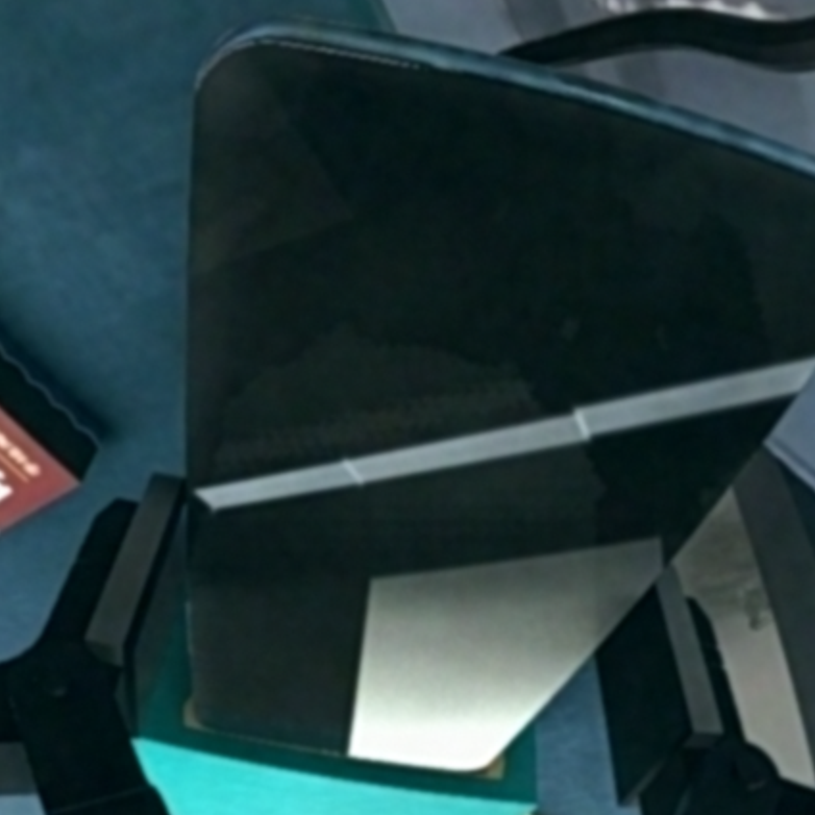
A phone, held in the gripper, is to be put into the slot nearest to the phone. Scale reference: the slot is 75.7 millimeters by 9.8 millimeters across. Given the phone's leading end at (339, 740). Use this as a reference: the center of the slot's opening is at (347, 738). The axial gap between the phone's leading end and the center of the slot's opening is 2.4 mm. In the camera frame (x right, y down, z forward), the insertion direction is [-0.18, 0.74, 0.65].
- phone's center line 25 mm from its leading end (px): (355, 703)
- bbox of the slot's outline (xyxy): [196, 693, 488, 775]
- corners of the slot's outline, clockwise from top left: (204, 693), (488, 742), (488, 775), (196, 726)
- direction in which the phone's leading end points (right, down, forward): [-0.15, 0.67, 0.73]
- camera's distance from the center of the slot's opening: 20.4 cm
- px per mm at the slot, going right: 3.9
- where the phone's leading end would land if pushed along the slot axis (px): (338, 744)
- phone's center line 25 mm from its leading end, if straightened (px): (358, 692)
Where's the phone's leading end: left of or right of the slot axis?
left
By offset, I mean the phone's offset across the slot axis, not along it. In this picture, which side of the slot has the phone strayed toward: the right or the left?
It has strayed toward the left.
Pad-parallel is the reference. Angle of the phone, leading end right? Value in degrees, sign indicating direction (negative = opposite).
0
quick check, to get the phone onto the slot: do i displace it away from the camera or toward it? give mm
away from the camera, 2.5 mm
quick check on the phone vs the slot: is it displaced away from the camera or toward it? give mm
toward the camera, 2.5 mm
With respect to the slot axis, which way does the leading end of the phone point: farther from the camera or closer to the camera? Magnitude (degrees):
7° farther
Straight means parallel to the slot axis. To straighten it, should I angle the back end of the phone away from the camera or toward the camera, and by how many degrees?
Away from the camera, 7 degrees
